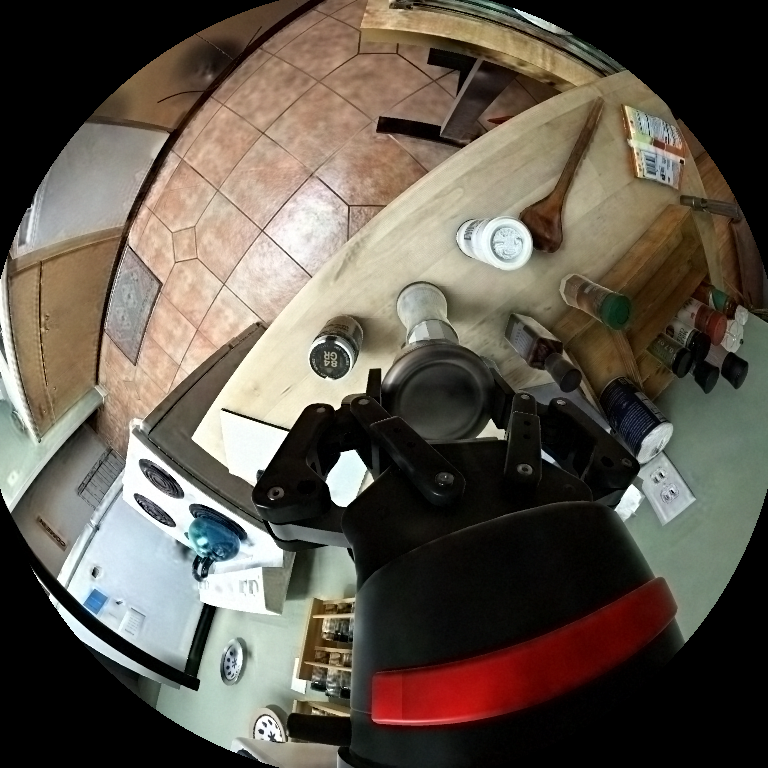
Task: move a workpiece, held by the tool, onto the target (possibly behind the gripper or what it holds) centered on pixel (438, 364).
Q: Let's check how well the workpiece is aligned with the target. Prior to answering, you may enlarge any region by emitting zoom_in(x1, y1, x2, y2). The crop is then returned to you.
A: zoom_in(370, 320, 530, 480)
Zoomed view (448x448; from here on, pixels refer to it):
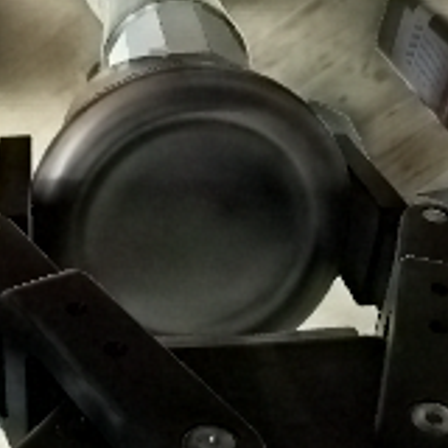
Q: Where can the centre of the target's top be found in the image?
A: [191, 124]
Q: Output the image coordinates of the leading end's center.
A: [151, 146]
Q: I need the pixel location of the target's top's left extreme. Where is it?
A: [113, 140]
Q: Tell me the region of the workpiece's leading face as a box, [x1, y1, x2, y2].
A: [58, 55, 241, 232]
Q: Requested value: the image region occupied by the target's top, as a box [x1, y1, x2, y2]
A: [112, 51, 267, 191]
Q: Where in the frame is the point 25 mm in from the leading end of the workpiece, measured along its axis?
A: [167, 176]
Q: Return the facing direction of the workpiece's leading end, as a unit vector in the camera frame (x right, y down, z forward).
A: [-0.01, -0.32, 0.95]
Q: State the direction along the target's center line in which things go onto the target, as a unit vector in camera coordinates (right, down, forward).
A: [0.05, -0.52, 0.85]
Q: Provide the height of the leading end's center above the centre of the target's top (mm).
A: 8
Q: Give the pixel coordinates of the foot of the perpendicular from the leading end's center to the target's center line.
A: [195, 138]
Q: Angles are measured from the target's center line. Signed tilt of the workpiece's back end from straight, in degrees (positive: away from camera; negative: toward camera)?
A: -12°
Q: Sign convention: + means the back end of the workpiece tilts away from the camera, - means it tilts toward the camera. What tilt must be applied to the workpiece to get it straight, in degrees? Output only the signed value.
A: +12
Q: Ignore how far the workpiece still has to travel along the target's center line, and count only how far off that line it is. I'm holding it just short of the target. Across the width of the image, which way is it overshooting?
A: To the left.
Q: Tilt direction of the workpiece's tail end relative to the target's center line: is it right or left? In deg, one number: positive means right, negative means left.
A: +6
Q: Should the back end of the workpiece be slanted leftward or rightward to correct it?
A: It should be slanted leftward.
